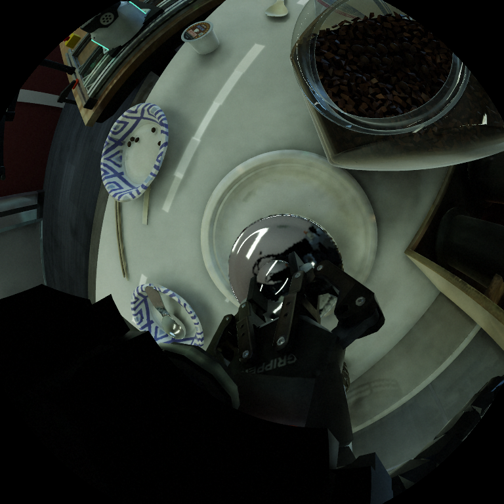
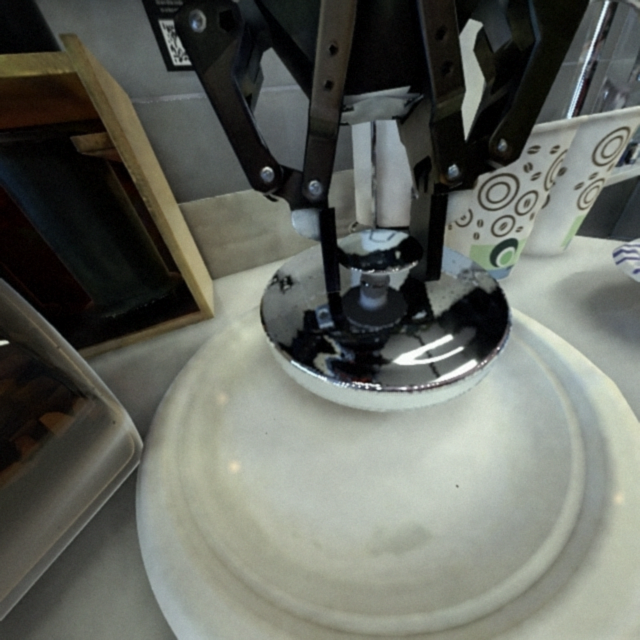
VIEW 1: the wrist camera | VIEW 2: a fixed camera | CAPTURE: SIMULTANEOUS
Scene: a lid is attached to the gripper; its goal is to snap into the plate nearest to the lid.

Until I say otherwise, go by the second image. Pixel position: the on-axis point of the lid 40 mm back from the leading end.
(377, 244)
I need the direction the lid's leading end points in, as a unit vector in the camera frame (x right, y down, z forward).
[0.09, 0.71, 0.70]
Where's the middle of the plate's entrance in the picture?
(349, 356)
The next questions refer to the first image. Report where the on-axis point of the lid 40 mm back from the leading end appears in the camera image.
(277, 282)
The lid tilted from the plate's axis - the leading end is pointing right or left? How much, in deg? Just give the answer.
right, 9°
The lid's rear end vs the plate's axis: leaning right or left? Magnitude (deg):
left, 9°
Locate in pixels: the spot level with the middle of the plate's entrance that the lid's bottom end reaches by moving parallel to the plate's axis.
(285, 265)
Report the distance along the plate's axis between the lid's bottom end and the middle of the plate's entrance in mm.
20 mm
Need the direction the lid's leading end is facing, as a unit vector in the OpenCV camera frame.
[0.34, -0.15, 0.93]
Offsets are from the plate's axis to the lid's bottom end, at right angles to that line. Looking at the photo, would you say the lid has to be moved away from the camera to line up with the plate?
No
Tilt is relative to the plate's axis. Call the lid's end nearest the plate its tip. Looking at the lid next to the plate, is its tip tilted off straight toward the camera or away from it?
Its tip is tilted off away from the camera.
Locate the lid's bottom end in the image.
(284, 272)
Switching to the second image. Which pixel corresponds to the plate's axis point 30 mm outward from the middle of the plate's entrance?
(344, 313)
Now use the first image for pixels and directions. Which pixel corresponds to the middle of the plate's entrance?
(289, 245)
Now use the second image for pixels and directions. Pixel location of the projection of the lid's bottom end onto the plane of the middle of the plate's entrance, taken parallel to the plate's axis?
(373, 332)
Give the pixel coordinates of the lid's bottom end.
(372, 306)
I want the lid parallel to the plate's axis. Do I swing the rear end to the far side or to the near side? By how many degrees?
far side, 10°
